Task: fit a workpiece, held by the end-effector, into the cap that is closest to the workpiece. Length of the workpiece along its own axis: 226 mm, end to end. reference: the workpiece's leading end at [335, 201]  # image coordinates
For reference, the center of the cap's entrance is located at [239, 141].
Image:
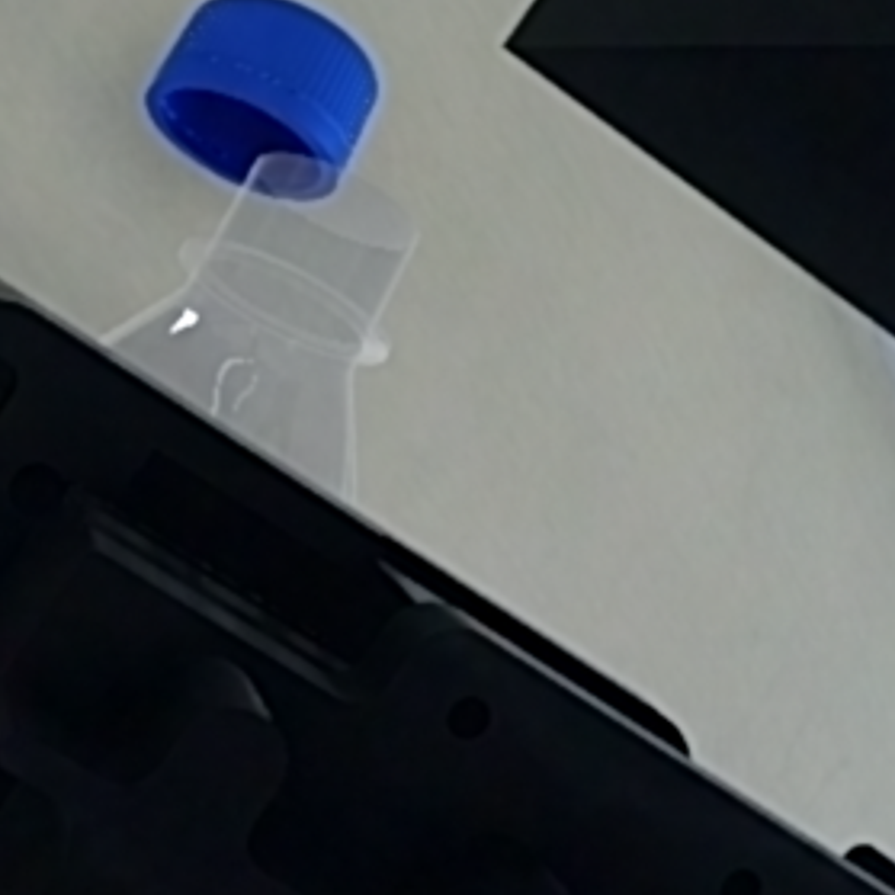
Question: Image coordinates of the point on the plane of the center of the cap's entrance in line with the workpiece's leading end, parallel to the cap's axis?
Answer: [345, 182]
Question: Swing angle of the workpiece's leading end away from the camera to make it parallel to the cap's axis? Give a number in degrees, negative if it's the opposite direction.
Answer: 3
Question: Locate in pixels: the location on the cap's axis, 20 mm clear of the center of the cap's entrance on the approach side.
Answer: [178, 254]
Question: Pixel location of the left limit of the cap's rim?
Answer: [160, 102]
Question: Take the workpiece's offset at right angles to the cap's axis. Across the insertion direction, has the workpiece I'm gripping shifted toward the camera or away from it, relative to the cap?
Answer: It has shifted toward the camera.
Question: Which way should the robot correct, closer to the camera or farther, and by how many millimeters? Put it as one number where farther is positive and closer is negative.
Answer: +4 mm
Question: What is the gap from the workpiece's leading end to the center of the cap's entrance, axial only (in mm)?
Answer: 3 mm
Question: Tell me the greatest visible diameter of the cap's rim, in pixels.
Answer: 177 px
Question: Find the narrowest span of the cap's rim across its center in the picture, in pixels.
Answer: 72 px
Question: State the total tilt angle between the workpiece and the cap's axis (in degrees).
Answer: 3°
